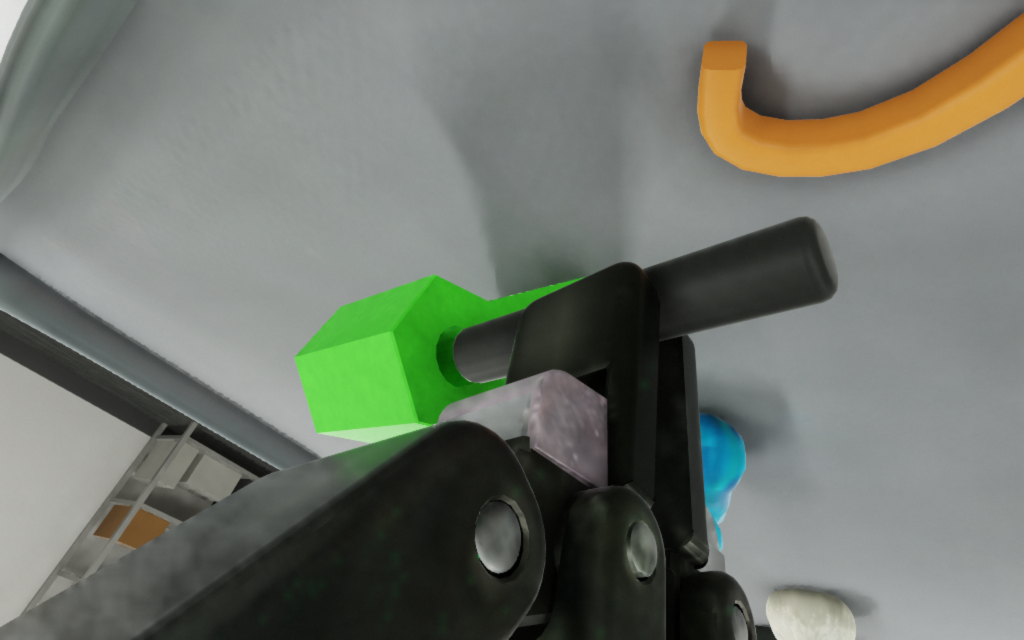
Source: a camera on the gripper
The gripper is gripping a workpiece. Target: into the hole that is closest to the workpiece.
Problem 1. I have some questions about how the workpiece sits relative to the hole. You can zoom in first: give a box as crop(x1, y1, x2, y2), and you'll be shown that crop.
crop(330, 280, 520, 470)
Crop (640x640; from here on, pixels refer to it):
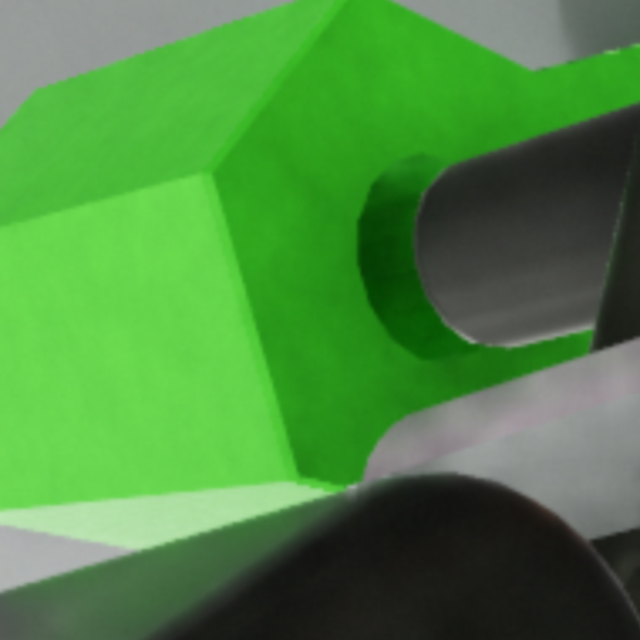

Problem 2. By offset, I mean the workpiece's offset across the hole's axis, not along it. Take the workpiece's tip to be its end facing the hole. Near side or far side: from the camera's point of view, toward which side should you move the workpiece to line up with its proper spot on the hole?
Far side

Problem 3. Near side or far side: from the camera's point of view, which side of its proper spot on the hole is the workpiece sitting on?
Near side

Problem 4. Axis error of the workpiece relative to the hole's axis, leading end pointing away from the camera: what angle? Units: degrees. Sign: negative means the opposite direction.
1
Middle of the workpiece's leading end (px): [470, 258]
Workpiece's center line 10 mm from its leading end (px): [588, 224]
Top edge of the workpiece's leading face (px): [448, 166]
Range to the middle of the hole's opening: 12.2 cm
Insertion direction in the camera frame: [-0.77, 0.18, 0.61]
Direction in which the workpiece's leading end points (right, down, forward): [-0.74, 0.24, 0.63]
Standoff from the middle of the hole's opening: 6.9 mm
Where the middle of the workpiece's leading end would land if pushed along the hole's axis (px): [392, 273]
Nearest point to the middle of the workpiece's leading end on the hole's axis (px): [512, 241]
